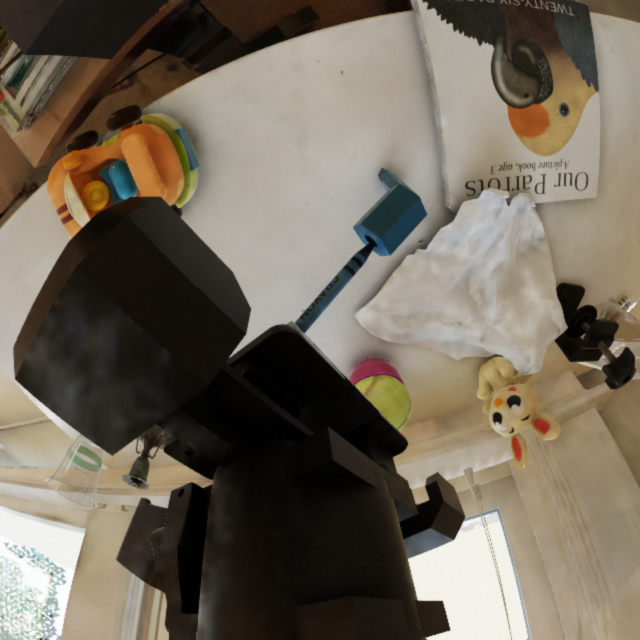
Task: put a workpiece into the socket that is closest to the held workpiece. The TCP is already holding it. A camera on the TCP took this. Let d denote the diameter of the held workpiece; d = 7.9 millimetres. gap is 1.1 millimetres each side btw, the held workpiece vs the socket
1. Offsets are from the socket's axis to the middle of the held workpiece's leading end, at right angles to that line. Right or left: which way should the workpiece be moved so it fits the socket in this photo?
left
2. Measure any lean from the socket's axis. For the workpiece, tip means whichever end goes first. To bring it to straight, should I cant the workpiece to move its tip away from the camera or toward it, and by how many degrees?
Tip toward the camera, 11°
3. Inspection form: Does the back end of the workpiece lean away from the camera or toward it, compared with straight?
The back end leans 11° toward the camera.
